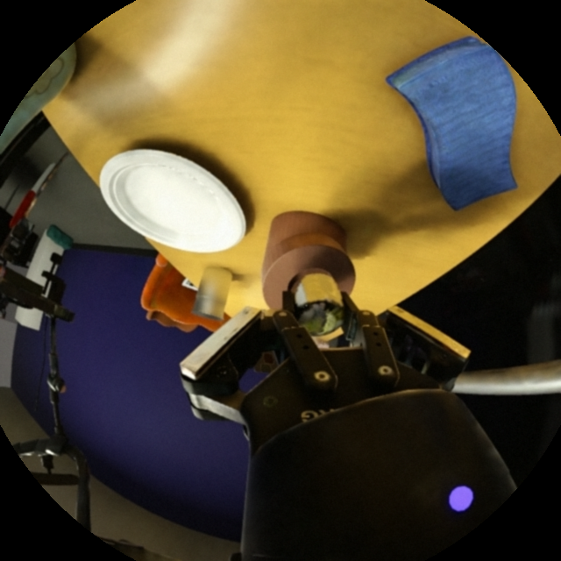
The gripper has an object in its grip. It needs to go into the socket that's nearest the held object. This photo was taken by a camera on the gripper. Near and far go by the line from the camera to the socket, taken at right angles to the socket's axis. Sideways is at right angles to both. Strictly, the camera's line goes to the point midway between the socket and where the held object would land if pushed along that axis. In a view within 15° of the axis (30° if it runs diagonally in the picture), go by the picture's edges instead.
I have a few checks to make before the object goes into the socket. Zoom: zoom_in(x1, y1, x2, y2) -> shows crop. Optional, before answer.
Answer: zoom_in(230, 190, 380, 340)
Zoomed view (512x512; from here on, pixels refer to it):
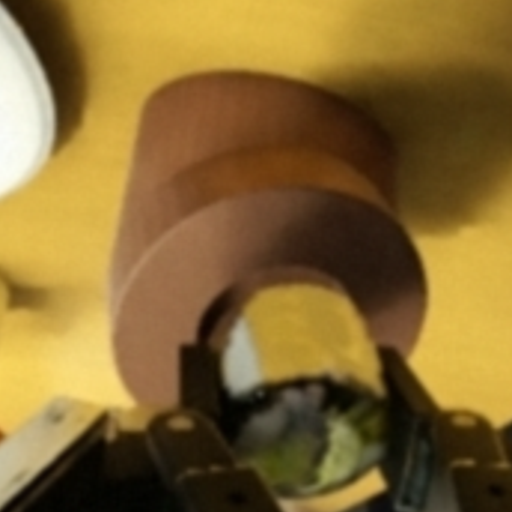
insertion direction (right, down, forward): [-0.11, -0.60, 0.79]
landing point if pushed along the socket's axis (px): (270, 299)
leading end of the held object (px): (289, 351)
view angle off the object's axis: 41°
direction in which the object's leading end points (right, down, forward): [0.03, -0.61, 0.80]
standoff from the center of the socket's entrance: 21 mm
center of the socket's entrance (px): (276, 334)
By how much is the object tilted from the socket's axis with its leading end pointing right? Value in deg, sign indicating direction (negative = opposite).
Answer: 8
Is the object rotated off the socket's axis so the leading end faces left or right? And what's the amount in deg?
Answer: 8° right
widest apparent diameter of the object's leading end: 164 px
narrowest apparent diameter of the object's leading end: 125 px
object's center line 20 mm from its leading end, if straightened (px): (311, 411)
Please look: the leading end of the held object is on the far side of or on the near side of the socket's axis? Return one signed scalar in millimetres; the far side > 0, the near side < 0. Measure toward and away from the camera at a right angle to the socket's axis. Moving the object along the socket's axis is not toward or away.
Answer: -12
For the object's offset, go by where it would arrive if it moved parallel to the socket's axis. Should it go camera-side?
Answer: No.
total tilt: 8°
